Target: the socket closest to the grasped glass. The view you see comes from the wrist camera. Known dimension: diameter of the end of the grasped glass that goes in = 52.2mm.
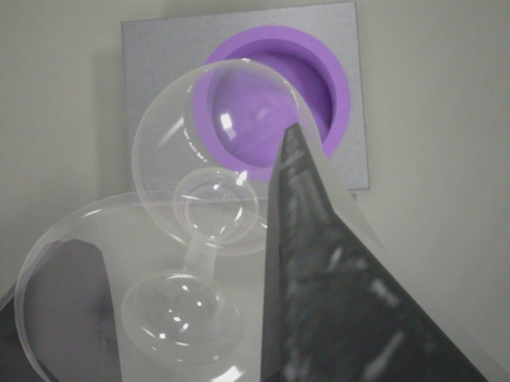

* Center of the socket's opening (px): (271, 102)
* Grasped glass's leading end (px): (241, 119)
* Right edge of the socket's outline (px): (337, 101)
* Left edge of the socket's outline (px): (206, 103)
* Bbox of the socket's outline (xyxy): [206, 38, 337, 168]
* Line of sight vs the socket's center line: 13.0°
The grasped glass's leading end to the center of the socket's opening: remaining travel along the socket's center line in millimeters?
Hard to tell from nearly end-on: probably 0 to 19 mm. A side view would help.
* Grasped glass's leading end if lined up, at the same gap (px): (270, 95)
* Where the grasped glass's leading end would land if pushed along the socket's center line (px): (243, 125)
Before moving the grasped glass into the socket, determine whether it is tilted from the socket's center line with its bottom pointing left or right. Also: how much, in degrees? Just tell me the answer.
Right, 0.3°
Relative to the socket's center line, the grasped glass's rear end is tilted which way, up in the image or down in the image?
Down
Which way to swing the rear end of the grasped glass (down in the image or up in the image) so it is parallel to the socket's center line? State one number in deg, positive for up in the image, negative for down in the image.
28.2
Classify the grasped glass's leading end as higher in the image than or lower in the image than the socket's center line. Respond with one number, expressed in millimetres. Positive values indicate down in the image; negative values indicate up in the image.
9.3
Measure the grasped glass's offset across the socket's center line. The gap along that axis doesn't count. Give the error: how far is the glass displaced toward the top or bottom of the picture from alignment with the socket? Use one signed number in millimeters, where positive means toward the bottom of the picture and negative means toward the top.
+9.3 mm
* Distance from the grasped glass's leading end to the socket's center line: 14.8 mm
